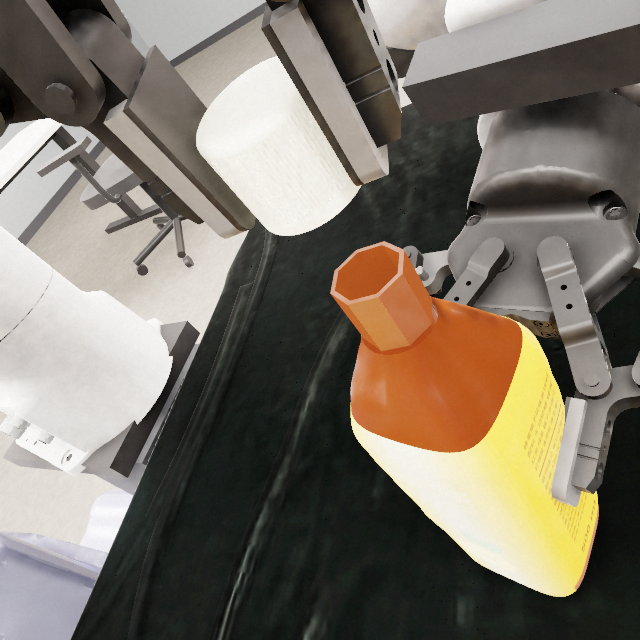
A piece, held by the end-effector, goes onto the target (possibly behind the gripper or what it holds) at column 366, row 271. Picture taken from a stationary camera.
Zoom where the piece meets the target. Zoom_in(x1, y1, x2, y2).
zoom_in(160, 30, 490, 360)
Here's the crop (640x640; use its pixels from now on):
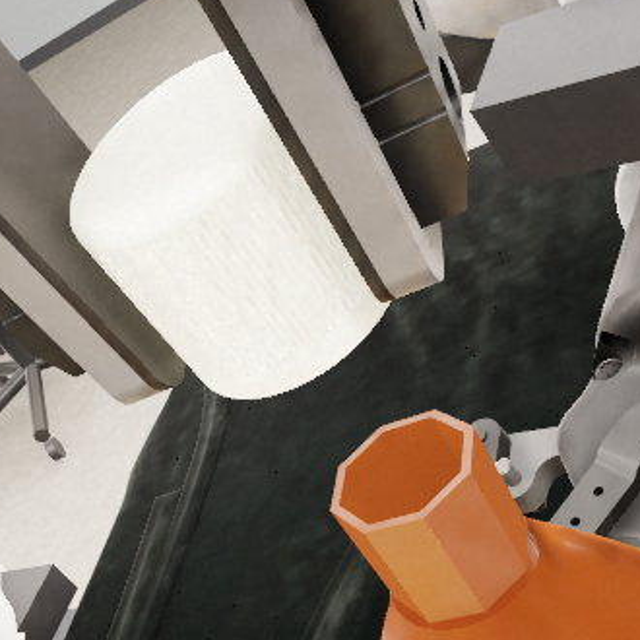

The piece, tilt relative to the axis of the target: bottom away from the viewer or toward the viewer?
Away

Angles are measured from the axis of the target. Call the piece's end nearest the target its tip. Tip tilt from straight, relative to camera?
8° away from the camera.
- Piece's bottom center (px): (293, 305)
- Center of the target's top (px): (401, 468)
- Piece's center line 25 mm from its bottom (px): (174, 139)
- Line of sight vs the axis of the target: 53 deg
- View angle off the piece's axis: 57 deg
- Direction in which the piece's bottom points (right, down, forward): [0.49, 0.50, 0.71]
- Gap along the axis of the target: 30.2 mm
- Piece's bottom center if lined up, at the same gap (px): (295, 304)
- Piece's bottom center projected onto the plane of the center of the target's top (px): (399, 470)
